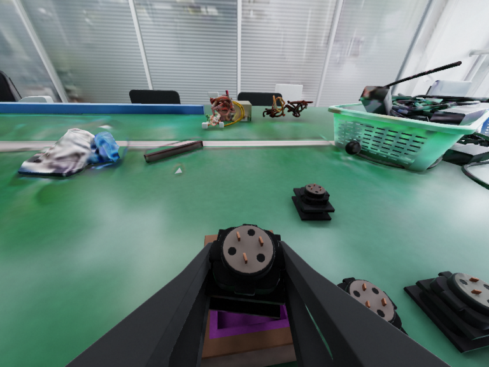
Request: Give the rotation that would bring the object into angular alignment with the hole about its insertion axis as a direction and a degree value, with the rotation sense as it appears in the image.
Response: anticlockwise 13 deg

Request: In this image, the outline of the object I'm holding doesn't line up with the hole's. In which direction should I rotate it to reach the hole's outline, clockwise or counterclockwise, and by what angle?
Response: Counterclockwise, 13°.

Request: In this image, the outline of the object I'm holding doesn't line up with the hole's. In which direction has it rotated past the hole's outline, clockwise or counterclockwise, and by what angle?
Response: Clockwise, 13°.

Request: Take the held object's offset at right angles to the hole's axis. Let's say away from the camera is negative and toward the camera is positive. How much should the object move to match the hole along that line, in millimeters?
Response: -1.8 mm

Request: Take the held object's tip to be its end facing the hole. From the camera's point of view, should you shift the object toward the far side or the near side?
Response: The far side

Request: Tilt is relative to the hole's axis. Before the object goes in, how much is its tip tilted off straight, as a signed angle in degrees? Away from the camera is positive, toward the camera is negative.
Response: +10°

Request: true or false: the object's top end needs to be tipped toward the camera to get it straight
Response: false

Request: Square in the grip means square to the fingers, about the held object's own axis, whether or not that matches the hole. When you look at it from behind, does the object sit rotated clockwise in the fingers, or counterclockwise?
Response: clockwise
